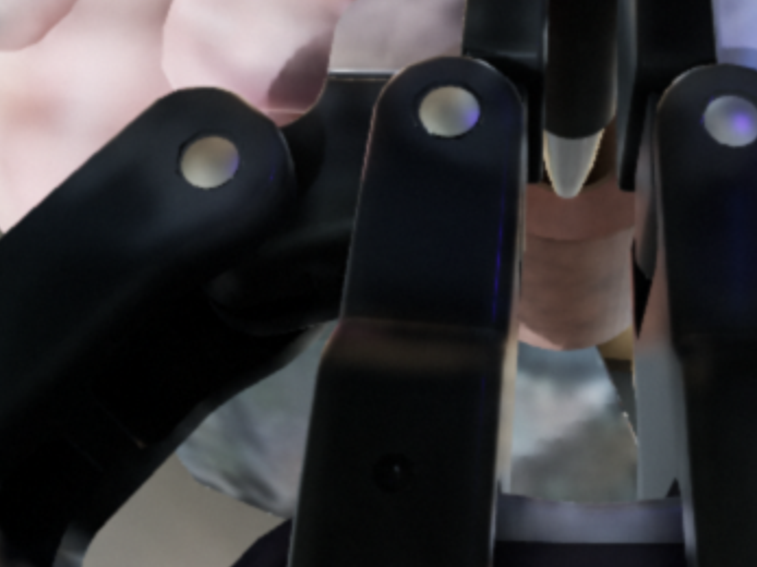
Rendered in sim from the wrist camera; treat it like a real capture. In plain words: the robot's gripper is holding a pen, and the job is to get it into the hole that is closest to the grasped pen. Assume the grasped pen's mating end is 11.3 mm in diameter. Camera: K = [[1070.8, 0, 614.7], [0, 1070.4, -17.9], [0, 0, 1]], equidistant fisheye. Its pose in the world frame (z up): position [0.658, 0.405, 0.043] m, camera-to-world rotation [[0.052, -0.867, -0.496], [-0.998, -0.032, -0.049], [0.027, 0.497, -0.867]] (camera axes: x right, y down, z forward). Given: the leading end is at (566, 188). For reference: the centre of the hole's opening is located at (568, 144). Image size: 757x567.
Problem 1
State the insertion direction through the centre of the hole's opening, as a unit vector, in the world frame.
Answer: [-0.95, 0.00, -0.32]

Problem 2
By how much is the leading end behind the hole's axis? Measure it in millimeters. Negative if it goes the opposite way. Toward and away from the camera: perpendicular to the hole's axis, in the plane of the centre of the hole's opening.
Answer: -9.6

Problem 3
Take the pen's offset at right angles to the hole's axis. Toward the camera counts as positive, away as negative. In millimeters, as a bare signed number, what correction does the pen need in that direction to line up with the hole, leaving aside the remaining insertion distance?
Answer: -9.6

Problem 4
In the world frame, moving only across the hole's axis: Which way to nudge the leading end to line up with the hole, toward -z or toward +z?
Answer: -z

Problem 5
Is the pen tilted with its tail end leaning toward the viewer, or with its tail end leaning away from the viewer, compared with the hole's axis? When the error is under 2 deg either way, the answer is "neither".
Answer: away

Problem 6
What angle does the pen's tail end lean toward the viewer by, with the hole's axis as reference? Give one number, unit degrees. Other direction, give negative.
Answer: -7

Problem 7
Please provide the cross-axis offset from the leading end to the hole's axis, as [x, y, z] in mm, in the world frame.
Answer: [3.0, -0.2, -9.1]

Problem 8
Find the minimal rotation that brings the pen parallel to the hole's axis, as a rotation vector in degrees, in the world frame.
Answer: [0, -7, 1]
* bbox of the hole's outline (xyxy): [517, 103, 619, 188]
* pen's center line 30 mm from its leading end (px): (577, 39)
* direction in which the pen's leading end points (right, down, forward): [-0.08, 0.75, 0.65]
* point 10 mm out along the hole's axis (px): (570, 107)
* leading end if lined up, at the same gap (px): (569, 133)
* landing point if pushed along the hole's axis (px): (566, 199)
